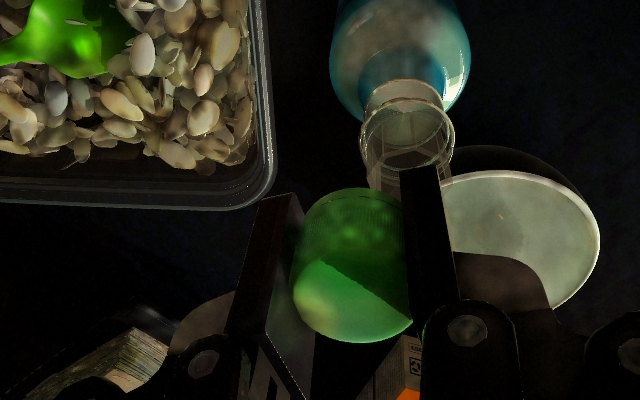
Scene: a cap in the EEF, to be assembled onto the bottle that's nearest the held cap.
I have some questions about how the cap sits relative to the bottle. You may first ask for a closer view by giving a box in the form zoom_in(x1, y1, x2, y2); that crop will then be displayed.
zoom_in(160, 10, 480, 330)
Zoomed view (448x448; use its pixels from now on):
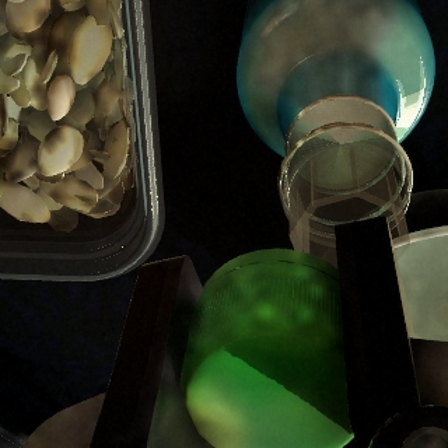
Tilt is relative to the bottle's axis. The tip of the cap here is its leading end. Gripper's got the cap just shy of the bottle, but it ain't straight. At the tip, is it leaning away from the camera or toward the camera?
Away
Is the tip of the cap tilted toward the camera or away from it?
away
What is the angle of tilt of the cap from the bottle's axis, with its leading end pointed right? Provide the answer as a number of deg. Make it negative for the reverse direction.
+1
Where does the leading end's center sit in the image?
(279, 317)
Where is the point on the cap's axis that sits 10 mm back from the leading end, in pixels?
(276, 361)
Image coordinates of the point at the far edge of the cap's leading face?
(283, 379)
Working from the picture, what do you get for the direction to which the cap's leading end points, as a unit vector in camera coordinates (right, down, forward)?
[0.10, -0.55, 0.83]
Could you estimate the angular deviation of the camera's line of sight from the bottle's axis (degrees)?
36
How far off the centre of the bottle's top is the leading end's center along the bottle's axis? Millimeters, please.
20.7 mm
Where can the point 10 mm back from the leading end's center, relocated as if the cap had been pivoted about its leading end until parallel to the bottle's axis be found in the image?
(277, 365)
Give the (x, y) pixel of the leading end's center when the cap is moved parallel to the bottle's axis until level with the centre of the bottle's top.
(281, 237)
